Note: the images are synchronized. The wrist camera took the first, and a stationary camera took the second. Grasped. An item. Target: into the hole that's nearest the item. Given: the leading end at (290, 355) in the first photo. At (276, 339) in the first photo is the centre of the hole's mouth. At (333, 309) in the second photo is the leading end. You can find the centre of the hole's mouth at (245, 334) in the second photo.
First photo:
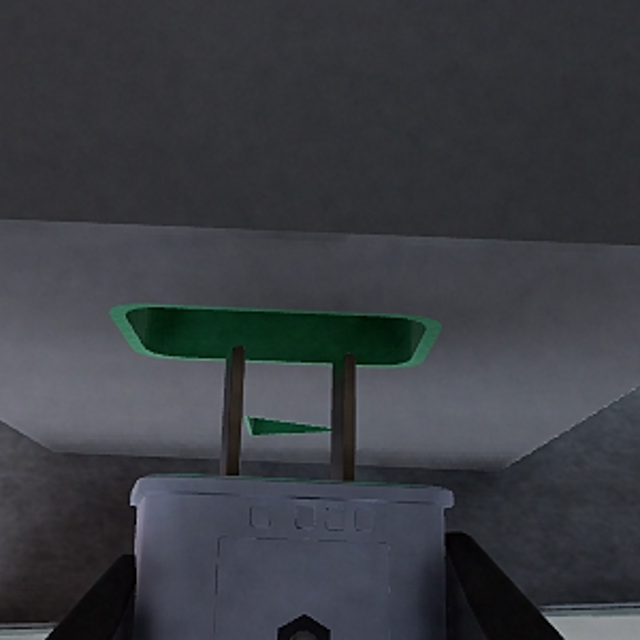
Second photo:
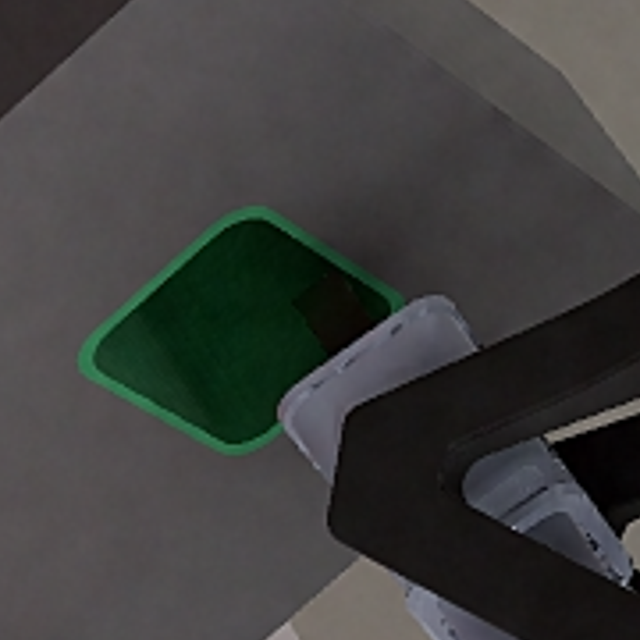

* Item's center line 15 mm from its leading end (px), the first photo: (286, 487)
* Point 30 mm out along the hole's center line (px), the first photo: (263, 592)
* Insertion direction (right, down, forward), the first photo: [0.04, -0.92, 0.40]
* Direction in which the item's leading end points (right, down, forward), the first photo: [0.02, -0.92, 0.40]
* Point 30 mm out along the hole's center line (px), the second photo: (371, 523)
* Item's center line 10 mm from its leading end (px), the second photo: (376, 372)
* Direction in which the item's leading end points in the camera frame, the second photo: [-0.49, -0.69, 0.54]
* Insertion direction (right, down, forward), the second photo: [-0.48, -0.68, 0.55]
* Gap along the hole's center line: 4.2 mm
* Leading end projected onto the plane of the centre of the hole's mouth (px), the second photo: (315, 284)
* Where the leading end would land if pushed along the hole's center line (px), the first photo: (291, 320)
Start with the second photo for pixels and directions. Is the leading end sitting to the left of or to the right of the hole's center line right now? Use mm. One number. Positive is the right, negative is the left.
9.8
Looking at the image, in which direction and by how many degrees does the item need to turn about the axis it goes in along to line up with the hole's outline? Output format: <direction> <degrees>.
counterclockwise 11
